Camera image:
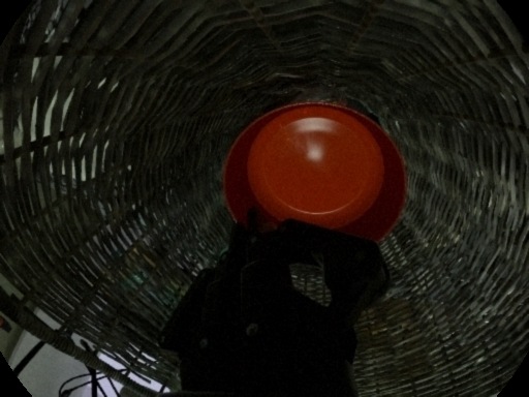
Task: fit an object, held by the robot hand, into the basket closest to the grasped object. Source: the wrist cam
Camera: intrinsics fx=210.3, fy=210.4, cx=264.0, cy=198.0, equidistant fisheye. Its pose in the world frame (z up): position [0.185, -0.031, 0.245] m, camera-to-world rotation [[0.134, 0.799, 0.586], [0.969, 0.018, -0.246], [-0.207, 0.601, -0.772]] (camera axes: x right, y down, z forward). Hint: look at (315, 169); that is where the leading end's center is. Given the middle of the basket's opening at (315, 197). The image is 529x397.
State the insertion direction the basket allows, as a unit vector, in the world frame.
[0.00, 0.00, -1.00]

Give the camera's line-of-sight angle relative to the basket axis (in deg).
36.6°

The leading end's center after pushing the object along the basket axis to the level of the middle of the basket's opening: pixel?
(315, 165)

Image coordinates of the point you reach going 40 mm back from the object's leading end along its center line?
(314, 197)

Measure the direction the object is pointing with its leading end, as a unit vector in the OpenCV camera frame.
[0.23, -0.55, 0.80]

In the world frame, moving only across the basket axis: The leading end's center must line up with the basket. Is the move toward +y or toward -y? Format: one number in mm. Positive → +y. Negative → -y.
0

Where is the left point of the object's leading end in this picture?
(259, 169)

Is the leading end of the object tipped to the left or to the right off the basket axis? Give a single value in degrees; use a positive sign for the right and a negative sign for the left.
+0.8

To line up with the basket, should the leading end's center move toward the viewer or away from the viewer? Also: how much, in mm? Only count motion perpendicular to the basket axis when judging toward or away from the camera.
away, 32 mm

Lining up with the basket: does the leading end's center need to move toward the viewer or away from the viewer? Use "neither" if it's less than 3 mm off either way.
away

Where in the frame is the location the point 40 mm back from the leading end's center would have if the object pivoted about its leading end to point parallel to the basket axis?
(315, 200)

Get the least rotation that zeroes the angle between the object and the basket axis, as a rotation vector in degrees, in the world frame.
[-1, 4, 0]

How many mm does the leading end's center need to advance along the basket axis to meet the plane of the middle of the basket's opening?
7 mm

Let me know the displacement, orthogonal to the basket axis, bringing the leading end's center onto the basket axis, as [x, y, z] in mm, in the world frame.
[31.7, 0.0, 0.0]

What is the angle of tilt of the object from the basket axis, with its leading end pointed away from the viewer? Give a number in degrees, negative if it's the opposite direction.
+3.6

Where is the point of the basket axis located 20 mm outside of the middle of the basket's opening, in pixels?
(315, 211)
